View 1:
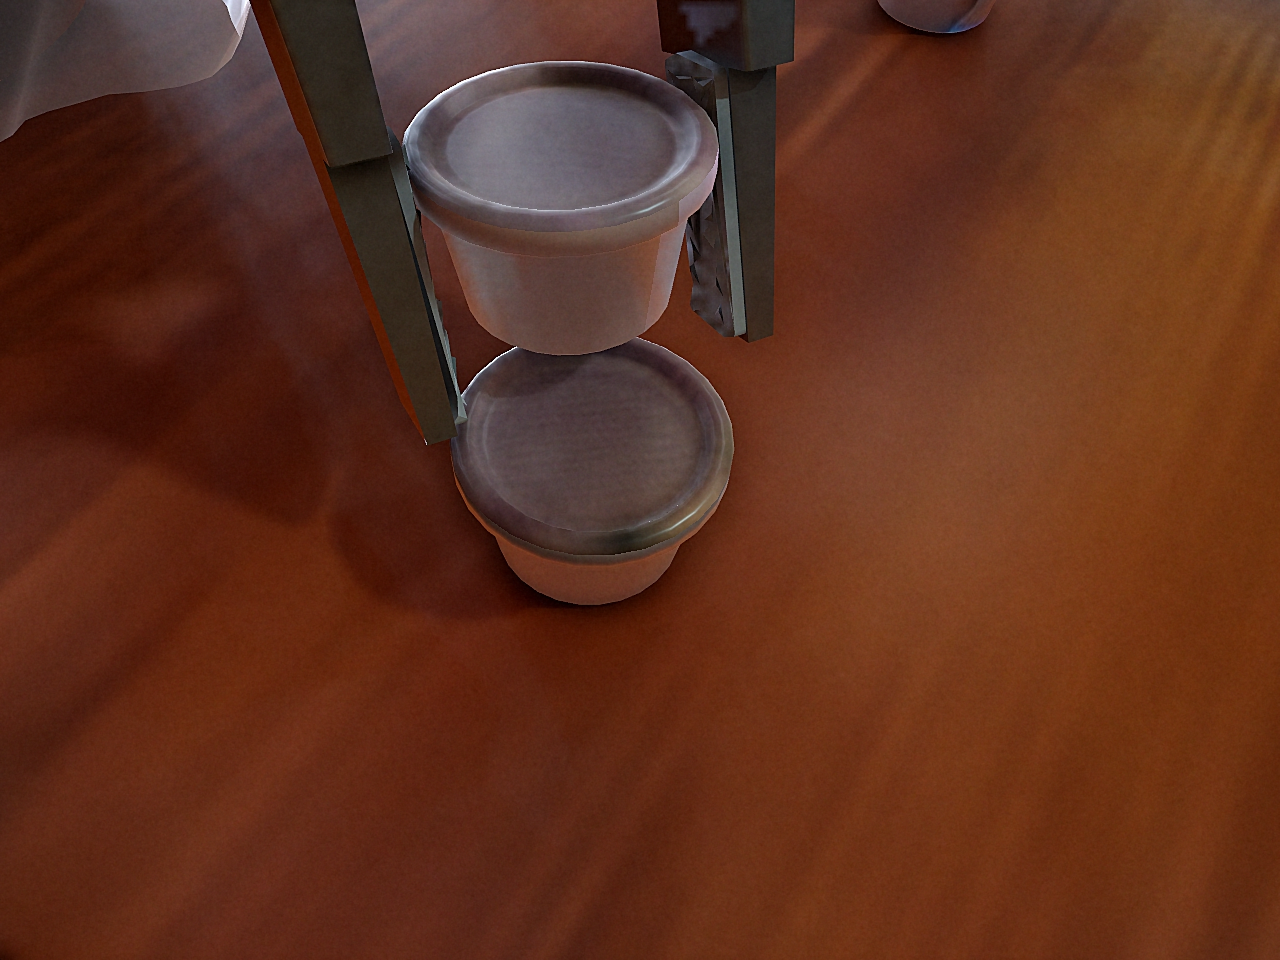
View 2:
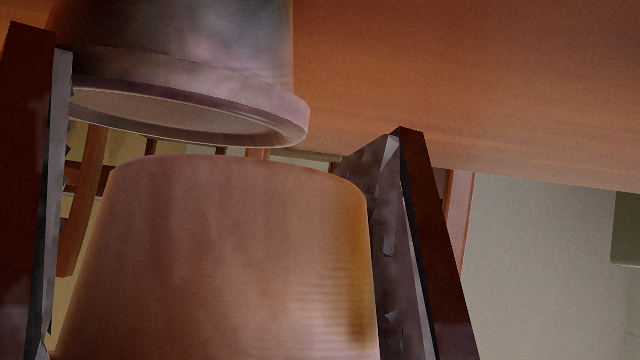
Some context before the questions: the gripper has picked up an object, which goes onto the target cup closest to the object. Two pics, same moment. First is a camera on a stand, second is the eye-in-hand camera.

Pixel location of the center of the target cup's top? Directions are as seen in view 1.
(593, 429)

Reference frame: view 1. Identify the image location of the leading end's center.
(569, 292)

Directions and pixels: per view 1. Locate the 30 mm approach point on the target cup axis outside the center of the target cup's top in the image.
(599, 275)

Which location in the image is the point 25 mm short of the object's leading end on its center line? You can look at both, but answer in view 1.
(560, 138)

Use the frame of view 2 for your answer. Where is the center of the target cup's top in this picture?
(163, 121)

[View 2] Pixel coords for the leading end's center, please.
(241, 182)

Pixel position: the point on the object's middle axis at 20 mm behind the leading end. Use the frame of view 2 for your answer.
(223, 353)

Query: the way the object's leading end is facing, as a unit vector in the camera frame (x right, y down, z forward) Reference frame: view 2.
[0.08, -0.98, 0.20]

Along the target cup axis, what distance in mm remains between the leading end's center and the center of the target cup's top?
8.2 mm

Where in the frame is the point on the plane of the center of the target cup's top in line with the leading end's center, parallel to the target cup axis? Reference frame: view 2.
(250, 116)

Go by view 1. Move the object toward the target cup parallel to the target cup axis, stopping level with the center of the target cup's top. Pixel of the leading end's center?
(568, 330)

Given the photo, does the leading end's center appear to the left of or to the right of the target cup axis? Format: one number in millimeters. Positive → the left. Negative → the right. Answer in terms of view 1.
4.0

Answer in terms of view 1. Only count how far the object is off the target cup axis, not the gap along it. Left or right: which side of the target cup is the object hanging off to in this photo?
left

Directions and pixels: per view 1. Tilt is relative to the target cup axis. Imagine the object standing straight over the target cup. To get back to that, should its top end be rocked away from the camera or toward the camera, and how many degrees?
Toward the camera, 6.1 degrees.

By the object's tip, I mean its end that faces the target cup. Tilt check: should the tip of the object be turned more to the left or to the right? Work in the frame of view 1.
left

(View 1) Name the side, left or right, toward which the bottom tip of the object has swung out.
right

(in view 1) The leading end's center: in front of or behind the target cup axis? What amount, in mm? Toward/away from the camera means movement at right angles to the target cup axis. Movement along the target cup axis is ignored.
behind, 19.4 mm

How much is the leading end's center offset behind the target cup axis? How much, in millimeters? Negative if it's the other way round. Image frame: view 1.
19.4
